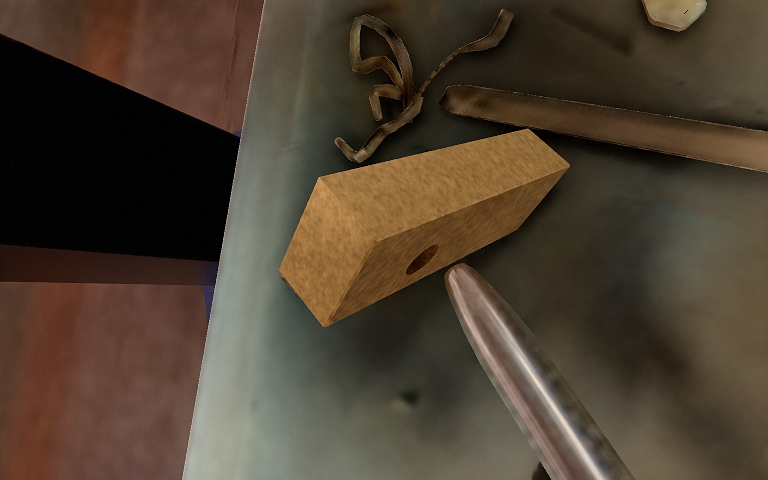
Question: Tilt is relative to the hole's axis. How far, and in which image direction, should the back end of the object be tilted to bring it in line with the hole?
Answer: 10° to the right
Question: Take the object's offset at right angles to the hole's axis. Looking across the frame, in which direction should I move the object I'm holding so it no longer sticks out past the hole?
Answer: To the left.
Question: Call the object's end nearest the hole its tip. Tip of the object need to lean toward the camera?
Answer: Yes
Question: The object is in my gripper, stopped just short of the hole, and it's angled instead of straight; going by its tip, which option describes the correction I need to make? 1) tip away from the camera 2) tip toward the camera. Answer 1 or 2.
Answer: 2
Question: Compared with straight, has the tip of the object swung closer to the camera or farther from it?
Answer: farther
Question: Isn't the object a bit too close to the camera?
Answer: Yes
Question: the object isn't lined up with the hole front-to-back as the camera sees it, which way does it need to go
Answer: back, away from the camera
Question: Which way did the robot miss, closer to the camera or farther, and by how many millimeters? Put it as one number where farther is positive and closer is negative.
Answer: -13 mm
